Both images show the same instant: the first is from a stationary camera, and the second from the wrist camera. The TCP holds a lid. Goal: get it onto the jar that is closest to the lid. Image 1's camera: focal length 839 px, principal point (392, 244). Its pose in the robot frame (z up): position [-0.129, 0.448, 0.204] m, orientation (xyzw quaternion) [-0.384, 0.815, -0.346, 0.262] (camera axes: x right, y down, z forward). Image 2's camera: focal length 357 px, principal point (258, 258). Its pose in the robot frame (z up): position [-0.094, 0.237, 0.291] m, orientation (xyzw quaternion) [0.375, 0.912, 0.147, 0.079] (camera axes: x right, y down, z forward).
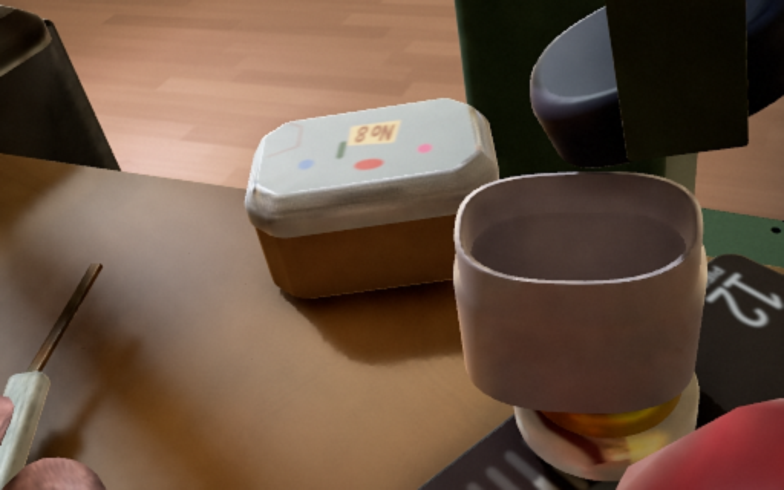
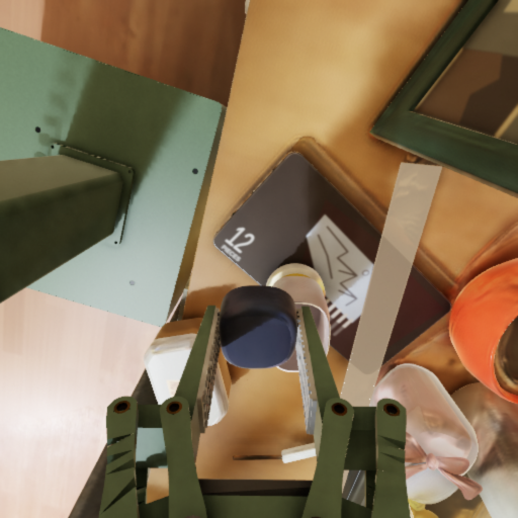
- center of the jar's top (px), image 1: (574, 223)
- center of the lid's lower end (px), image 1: (676, 88)
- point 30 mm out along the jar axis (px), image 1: (570, 109)
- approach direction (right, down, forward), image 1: [0.16, 0.76, 0.62]
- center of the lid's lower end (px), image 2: (258, 319)
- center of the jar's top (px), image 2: (299, 338)
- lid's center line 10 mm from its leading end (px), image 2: (258, 332)
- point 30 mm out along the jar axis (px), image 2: (303, 365)
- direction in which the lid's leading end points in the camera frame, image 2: [-0.01, -0.68, 0.73]
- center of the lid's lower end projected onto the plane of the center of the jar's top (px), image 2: (259, 305)
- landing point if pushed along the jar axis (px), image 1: (673, 152)
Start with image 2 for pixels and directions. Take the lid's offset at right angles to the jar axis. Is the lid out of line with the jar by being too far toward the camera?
Yes
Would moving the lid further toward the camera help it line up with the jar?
No
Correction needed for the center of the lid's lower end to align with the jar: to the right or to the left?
right
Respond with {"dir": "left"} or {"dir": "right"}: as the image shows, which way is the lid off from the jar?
{"dir": "left"}
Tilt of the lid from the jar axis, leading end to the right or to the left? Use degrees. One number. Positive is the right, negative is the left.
-0.7
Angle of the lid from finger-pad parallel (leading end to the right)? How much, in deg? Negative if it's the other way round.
-0.9
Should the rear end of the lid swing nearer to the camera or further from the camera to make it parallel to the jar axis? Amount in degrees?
23.9 degrees nearer
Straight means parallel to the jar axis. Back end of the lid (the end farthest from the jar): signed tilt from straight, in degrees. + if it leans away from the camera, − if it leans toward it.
23.9°
